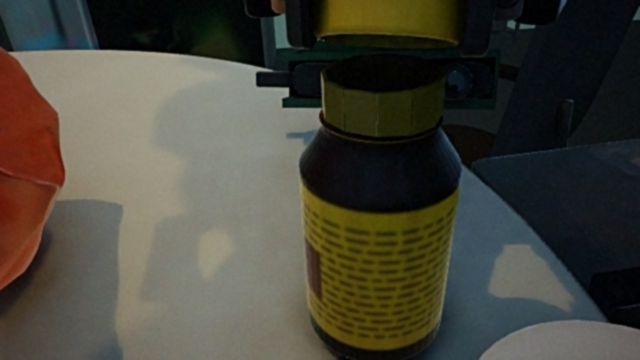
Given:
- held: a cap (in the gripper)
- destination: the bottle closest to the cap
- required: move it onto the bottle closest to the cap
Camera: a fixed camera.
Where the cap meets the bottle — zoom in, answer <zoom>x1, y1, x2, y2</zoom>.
<zoom>320, 0, 550, 230</zoom>
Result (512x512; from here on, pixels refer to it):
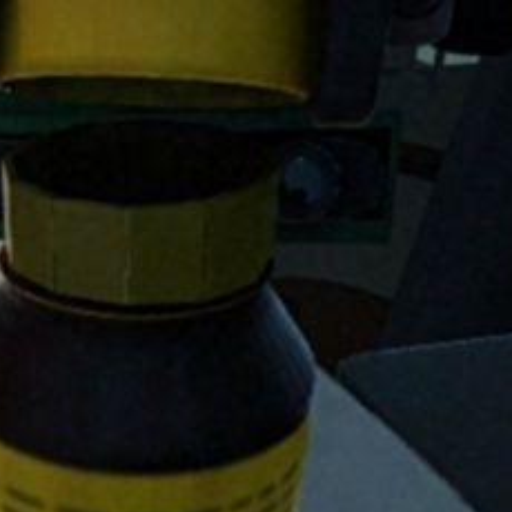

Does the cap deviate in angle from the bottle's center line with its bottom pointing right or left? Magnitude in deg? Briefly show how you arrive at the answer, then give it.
Bottom at (146, 95)
10 mm back along its center line: (152, 11)
If it were straight, that would be at (149, 11)
The difference has a component of 2.9 px right
At about 8.24 px/mm, that's 2.9 / 8.24 = 0.4 mm
Its top leans asin(0.4 / 10) = 2° that way, so its bottom points left
Answer: Left, 2°

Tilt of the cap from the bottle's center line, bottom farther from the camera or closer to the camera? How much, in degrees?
Closer, 20°

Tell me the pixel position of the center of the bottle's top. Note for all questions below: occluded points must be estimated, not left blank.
(138, 158)

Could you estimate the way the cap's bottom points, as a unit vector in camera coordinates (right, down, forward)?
[-0.05, 0.98, 0.20]

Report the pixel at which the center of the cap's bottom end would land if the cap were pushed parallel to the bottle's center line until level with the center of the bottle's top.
(143, 159)
